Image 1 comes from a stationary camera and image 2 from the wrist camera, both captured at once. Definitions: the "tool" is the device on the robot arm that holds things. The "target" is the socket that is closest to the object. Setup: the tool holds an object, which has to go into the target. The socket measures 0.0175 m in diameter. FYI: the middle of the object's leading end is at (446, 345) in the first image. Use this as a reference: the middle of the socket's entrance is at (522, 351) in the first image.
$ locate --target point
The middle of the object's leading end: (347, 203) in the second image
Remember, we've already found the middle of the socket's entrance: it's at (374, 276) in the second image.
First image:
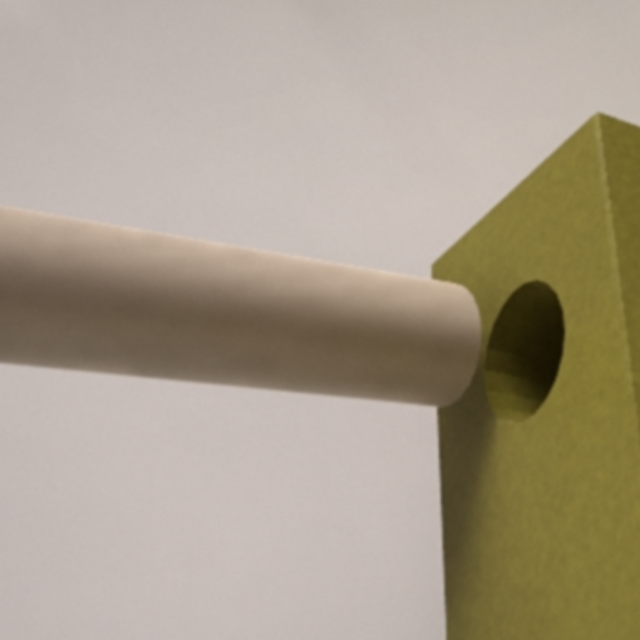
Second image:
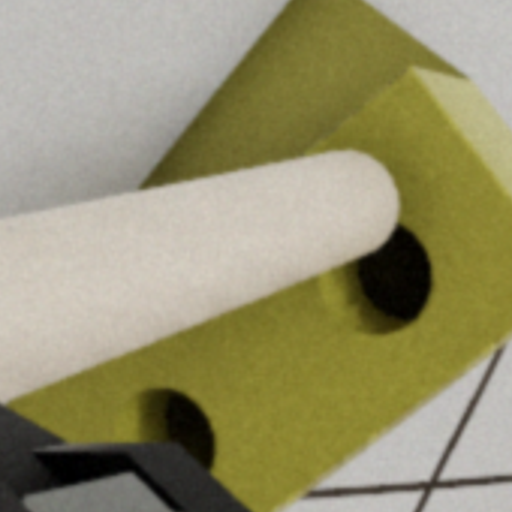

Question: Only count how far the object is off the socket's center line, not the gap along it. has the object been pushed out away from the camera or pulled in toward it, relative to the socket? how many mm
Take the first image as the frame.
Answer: pushed out away from the camera, 11 mm
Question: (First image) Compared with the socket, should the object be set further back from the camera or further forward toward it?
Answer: Further forward
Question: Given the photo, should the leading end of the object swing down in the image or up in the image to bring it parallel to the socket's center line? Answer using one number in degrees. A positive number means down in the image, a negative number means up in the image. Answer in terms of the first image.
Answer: 4
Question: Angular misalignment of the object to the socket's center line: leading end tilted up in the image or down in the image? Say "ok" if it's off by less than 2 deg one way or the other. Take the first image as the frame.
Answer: Up
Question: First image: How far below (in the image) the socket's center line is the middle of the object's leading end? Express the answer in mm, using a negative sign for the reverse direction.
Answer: 1
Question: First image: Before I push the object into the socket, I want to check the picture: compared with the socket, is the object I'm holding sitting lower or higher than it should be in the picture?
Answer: lower
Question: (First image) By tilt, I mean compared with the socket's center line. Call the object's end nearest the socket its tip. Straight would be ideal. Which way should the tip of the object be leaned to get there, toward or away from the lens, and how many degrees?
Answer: Toward the lens, 4°
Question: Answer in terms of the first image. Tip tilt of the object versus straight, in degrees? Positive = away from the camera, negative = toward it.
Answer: +4°
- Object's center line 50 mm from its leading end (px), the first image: (32, 289)
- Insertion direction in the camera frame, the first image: [0.82, 0.21, 0.53]
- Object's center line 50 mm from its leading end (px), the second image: (194, 250)
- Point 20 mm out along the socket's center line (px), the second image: (333, 287)
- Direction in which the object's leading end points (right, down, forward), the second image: [0.26, -0.02, 0.96]
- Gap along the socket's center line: 4 mm
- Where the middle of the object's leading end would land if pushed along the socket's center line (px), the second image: (356, 202)
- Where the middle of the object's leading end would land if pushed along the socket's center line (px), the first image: (476, 351)
